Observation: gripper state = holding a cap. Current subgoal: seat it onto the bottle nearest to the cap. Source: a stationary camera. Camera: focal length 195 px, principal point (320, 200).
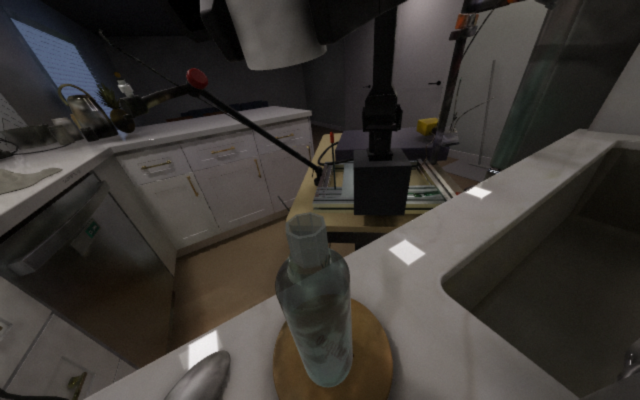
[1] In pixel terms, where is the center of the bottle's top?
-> (305, 224)

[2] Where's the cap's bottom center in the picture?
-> (287, 58)

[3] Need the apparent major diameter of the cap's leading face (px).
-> 80 px

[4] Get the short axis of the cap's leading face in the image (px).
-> 14 px

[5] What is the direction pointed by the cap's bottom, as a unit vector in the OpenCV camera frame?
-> [0.15, 0.69, 0.70]

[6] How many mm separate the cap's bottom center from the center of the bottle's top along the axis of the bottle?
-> 57.6 mm

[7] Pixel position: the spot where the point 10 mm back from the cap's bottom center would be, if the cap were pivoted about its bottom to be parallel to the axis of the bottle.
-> (280, 12)

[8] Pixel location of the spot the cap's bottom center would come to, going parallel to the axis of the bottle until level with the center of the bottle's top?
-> (311, 218)

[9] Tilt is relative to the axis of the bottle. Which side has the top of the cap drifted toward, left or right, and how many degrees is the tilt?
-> Left, 5°

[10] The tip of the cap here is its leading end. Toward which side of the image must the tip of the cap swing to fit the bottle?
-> Left

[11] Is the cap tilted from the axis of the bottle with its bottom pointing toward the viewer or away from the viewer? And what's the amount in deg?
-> Away, 13°

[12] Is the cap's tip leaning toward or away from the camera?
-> It's leaning away from the camera.

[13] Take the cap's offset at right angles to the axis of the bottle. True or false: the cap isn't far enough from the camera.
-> False

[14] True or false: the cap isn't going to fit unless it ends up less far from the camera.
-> True
